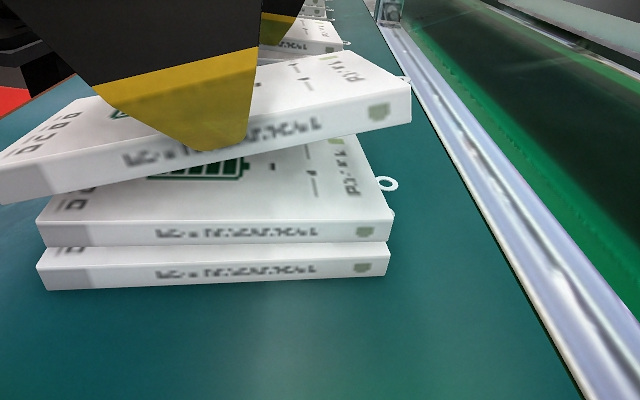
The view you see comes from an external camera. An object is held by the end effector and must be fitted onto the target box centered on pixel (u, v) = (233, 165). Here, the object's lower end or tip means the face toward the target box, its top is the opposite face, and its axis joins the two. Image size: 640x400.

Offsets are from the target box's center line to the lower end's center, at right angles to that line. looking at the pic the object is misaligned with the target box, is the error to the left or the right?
to the left

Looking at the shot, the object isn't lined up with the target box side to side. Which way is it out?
Left

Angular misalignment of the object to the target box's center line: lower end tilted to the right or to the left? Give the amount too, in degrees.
12° right

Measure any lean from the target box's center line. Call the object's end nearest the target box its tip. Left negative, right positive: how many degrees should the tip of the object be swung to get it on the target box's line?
-12°

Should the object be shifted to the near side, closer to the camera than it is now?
No

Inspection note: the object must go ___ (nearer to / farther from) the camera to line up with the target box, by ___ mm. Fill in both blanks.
Farther from, 5 mm

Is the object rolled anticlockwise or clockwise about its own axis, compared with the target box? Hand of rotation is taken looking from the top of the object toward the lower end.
Anticlockwise

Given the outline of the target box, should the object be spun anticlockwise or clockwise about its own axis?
Clockwise

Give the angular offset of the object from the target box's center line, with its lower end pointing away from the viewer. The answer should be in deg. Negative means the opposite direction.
-8

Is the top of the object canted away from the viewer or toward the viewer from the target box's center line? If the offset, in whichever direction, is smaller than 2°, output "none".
Away
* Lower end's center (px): (221, 124)
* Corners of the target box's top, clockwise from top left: (105, 124), (355, 132), (395, 219), (31, 221)
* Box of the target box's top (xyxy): [31, 124, 395, 221]
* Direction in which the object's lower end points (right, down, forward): [0.14, 0.85, 0.51]
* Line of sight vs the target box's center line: 59°
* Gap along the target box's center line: 23 mm
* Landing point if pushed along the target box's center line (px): (224, 172)
